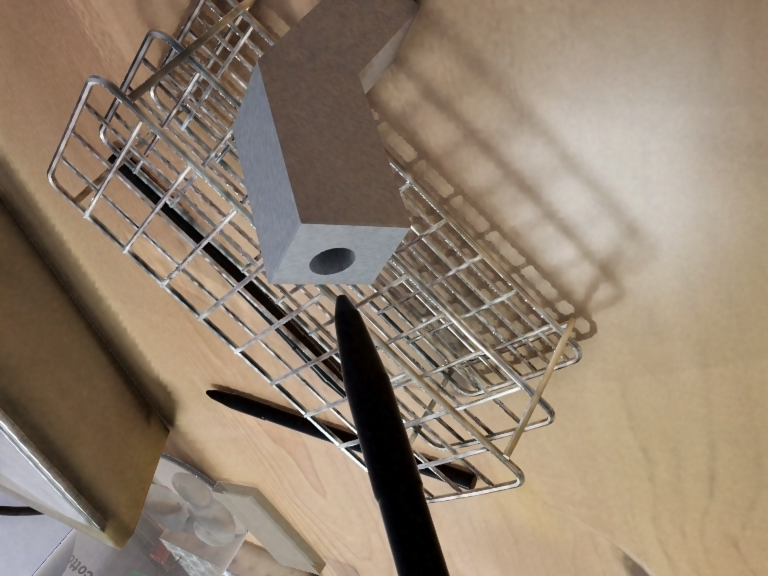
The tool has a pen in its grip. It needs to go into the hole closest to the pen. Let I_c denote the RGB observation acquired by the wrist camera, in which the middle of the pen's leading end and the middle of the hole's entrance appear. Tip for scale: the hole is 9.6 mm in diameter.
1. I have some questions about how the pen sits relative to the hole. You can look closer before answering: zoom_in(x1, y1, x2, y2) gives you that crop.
zoom_in(160, 250, 410, 500)
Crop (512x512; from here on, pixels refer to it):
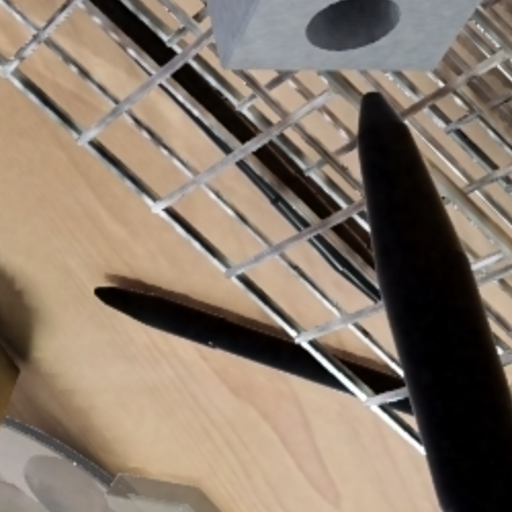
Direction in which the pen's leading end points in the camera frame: [-0.26, -0.79, 0.56]
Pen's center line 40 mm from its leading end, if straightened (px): [485, 500]
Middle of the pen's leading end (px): [370, 95]
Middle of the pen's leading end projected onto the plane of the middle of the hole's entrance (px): [347, 12]
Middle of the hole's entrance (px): [353, 23]
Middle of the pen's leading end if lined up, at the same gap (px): [376, 106]
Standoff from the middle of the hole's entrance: 10 mm
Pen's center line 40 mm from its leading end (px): [483, 487]
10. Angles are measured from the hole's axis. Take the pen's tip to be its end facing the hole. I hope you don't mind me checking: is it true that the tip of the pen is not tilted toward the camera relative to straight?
Yes
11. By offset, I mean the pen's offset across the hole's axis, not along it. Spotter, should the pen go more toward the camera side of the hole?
No
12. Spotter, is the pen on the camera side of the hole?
Yes
